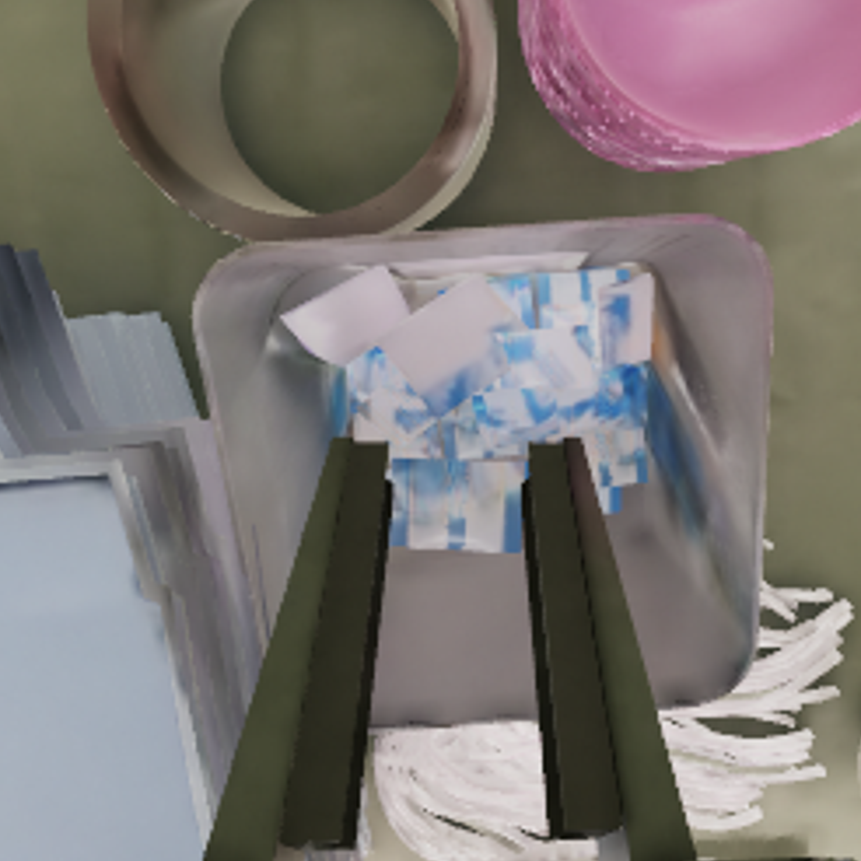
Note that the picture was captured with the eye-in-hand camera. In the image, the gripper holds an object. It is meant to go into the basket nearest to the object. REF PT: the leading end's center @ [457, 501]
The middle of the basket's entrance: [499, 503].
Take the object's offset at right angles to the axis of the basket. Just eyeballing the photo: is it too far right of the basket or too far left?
It's too far left.
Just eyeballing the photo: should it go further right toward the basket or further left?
It should go further right.
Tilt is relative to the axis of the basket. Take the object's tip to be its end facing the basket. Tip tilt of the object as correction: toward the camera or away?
As correction, the tip should be tilted 7° toward the camera.
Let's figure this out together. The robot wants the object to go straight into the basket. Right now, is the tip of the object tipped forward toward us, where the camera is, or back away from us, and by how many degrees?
Back away from us, 7 degrees.
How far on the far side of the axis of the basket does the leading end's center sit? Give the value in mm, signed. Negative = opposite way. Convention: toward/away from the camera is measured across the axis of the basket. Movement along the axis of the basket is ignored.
-3.0
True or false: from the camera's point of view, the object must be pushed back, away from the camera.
True
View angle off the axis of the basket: 31°
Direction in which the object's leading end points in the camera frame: [-0.01, -0.10, 1.00]
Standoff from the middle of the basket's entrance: 4.2 mm
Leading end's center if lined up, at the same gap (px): [500, 512]
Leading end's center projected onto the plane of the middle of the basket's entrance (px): [458, 492]
